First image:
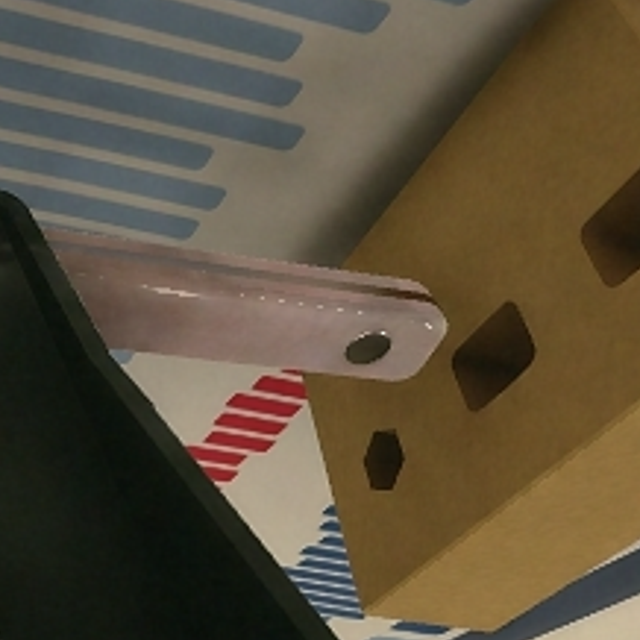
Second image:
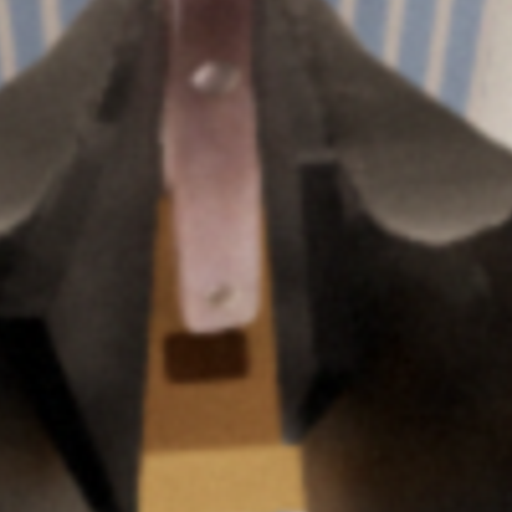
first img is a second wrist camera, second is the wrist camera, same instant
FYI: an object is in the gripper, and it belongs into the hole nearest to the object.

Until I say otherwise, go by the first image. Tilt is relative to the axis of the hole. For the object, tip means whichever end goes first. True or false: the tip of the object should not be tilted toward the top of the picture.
True

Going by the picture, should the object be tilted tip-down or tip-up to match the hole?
tip-down

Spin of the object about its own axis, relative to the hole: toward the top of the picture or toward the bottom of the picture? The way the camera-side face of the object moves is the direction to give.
up

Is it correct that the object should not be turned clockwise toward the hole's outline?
No

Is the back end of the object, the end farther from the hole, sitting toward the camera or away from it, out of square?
Toward the camera

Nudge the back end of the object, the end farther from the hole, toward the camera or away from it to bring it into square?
Away from it

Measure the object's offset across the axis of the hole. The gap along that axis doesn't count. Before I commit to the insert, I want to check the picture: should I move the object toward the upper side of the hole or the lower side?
Move it toward the lower side in the picture.

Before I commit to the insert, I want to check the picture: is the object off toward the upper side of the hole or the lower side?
It's off toward the upper side in the picture.

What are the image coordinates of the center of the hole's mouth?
(491, 357)

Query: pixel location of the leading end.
(431, 334)

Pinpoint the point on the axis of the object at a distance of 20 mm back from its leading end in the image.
(293, 317)

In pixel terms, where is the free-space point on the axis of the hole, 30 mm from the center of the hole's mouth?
(287, 318)

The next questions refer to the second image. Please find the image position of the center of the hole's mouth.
(206, 356)

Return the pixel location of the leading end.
(217, 316)

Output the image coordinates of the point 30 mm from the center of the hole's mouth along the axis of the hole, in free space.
(203, 235)

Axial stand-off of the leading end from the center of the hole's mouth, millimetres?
10.4 mm

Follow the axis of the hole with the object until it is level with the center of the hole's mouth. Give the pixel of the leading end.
(218, 354)

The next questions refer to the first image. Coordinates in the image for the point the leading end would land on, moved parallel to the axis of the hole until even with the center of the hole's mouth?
(500, 348)
